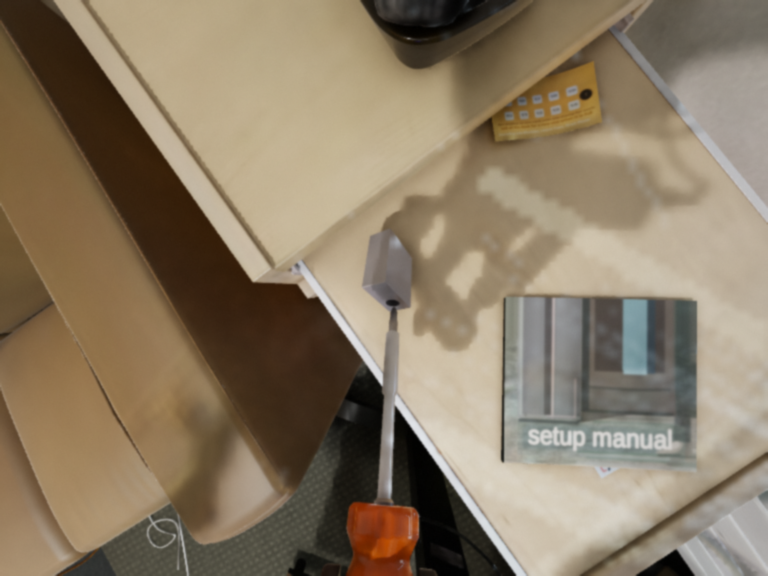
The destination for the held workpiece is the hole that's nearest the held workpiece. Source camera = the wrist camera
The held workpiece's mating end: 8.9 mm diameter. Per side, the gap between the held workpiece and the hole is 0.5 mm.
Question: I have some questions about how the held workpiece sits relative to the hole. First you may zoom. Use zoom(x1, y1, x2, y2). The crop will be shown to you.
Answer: zoom(350, 290, 450, 390)
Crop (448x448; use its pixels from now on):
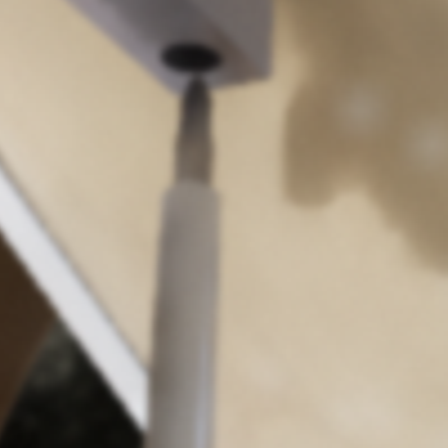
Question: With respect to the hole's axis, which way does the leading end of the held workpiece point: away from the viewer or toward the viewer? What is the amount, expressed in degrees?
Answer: Away, 9.3 degrees
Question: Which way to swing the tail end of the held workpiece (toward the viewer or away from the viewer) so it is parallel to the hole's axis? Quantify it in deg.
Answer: Away, 9.3 degrees
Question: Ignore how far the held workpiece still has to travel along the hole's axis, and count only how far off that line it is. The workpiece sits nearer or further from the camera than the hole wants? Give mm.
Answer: Further, 4.3 mm.
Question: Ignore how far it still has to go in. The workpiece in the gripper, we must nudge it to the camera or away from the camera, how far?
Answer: To the camera, 4.3 mm.
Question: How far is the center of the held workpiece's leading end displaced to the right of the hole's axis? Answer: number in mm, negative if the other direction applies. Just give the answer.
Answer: 1.4
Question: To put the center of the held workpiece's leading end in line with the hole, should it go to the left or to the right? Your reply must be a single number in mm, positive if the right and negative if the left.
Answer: -1.4
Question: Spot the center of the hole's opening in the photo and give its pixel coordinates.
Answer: (190, 58)
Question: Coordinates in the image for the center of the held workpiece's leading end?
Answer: (197, 80)
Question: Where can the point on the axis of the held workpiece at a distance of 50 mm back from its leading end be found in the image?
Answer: (182, 386)
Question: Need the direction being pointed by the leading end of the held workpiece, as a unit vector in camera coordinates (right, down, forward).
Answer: [0.07, -0.74, 0.66]
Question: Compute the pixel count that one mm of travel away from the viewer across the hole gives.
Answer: 3.0
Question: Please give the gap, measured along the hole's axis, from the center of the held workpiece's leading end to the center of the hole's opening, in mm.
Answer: 1.5 mm
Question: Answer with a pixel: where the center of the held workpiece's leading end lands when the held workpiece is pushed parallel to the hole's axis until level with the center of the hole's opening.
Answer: (198, 72)
